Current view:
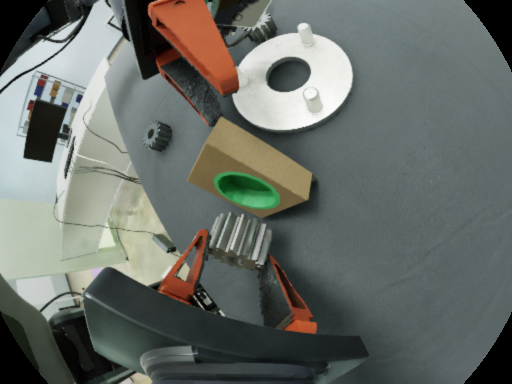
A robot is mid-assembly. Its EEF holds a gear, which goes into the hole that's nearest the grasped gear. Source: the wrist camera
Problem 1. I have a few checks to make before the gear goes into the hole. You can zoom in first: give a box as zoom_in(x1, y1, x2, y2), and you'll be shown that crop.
zoom_in(180, 160, 310, 290)
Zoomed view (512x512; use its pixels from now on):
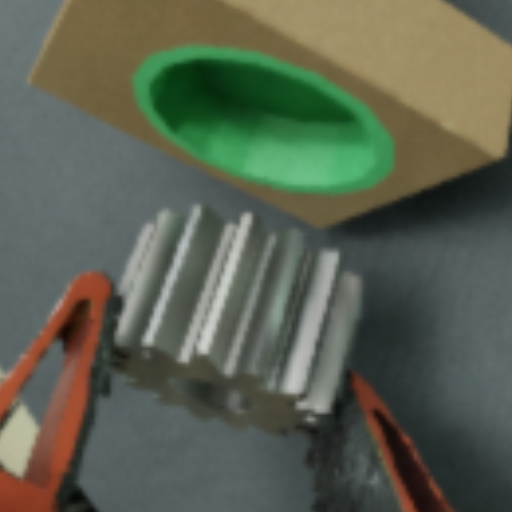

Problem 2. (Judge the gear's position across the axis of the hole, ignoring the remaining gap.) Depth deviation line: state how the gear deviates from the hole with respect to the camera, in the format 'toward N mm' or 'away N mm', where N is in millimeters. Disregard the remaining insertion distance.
away 9 mm

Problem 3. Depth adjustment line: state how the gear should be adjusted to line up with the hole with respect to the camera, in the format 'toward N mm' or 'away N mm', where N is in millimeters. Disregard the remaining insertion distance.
toward 9 mm

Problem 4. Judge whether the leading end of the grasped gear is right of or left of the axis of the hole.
right

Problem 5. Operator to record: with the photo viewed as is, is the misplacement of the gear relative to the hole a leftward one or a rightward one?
Rightward

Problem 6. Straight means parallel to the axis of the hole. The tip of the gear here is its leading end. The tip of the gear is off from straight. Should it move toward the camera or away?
toward

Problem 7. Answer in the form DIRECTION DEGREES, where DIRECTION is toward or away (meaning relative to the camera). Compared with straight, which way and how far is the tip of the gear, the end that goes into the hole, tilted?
away 8

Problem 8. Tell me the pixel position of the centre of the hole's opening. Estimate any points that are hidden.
x=260, y=129

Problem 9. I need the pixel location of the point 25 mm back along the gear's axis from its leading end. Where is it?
x=212, y=394

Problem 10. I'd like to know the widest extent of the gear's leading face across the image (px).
231 px

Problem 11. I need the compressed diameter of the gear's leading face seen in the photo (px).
95 px

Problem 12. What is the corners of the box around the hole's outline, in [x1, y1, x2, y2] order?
[150, 58, 375, 186]

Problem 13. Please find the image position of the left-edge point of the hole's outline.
x=148, y=91

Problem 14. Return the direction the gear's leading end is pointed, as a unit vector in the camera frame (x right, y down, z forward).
[0.25, -0.78, 0.58]

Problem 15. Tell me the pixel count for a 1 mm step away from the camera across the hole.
2.4

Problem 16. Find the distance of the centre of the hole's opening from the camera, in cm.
14.2 cm

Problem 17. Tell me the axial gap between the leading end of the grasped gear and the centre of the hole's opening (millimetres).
23 mm

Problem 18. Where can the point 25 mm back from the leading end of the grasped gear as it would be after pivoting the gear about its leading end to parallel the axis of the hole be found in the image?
x=211, y=397

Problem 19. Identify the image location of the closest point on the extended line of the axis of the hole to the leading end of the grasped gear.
x=221, y=243

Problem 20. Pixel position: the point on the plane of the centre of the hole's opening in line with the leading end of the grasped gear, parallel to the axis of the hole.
x=288, y=159
